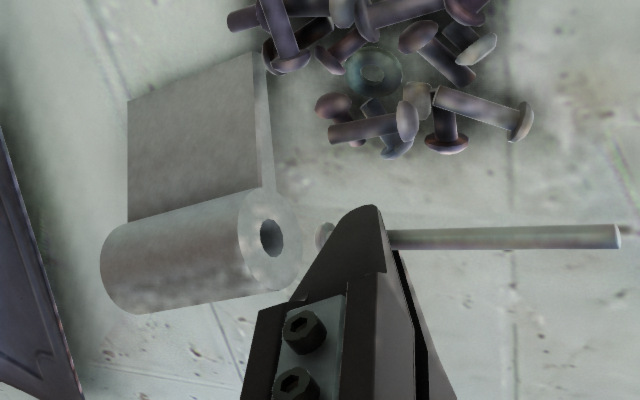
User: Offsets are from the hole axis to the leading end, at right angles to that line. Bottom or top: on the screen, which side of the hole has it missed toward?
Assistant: bottom
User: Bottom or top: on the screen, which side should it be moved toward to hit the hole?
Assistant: top
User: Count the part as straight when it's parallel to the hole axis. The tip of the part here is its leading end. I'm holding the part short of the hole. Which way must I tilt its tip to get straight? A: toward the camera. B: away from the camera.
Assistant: A
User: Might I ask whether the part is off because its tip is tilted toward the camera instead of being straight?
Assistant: No
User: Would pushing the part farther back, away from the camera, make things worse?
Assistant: No
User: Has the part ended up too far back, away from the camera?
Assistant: No
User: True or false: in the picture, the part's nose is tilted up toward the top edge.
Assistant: True
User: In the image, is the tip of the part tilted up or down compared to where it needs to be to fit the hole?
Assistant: up
